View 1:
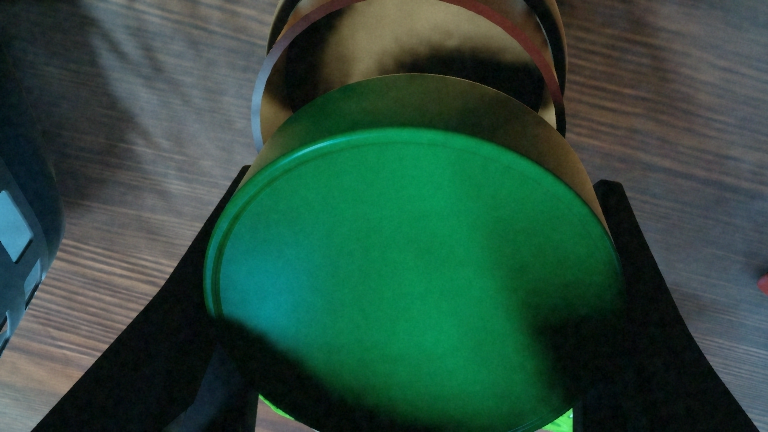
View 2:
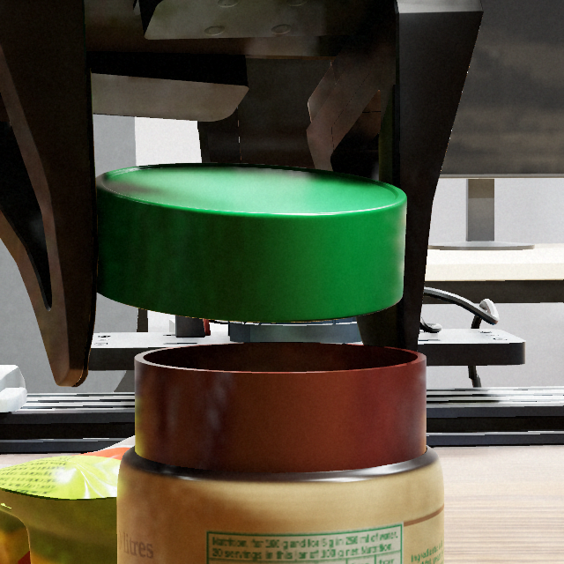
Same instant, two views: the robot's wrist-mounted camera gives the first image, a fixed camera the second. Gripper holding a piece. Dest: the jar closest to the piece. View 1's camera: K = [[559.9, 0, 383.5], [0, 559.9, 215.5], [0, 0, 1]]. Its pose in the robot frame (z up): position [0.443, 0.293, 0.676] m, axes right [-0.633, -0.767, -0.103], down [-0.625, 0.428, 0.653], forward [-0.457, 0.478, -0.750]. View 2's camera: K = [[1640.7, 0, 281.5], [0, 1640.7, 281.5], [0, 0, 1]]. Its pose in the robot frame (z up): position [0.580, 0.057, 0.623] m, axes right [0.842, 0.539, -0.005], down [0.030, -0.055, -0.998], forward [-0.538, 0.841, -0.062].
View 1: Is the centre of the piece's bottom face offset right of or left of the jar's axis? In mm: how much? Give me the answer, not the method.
4.2 mm right

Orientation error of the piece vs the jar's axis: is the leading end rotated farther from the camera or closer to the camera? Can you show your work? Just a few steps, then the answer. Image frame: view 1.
If it were straight, the piece would be seen about 44° from end-on
It's seen about 35° from end-on
Its back end leans 44 - 35 = 9° closer to the camera, so its leading end points farther from the camera
Final answer: Farther

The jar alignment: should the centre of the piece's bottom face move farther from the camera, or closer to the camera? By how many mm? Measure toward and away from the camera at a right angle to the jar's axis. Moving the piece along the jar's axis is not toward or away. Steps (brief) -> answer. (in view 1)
View 1: leading end at [414, 246], jar at [403, 144]
View 2: leading end at [245, 284], jar at [280, 355]
Let g be the gap along the axis, d the offset away from view 1's camera, and s the offset to the right in view 1
s ≈ 4.2 mm
In view 1 it looks 18.4 mm out along the axis: 0.56 g + 0.83 d - 0.03 s = 18.4
In view 2 it looks 14.8 mm out along the axis: 0.99 g + 0.1 d - 0.03 s = 14.8
Solving: g = 13.8 mm, d = 13.0 mm
Final answer: 13.0 mm closer

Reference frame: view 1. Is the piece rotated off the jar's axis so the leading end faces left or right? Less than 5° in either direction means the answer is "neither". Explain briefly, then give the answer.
Leading end at [414, 246]
20 mm back along its center line: [406, 319]
If it were straight, that would be at [406, 333]
The difference has a component of 1.8 px left
At about 6.33 px/mm, that's 1.8 / 6.33 = 0.3 mm
Its back end leans asin(0.3 / 20) = 1° that way, so its leading end points right
Final answer: neither

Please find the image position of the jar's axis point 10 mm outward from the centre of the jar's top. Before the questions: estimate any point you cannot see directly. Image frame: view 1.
[399, 176]

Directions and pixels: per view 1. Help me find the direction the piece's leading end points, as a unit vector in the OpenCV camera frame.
[0.11, -0.52, 0.85]

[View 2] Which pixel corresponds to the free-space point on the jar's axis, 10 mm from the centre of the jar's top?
[280, 306]

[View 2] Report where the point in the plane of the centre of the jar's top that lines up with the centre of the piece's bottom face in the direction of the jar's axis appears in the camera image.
[245, 349]

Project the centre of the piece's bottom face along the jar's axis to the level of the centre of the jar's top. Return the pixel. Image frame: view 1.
[418, 200]
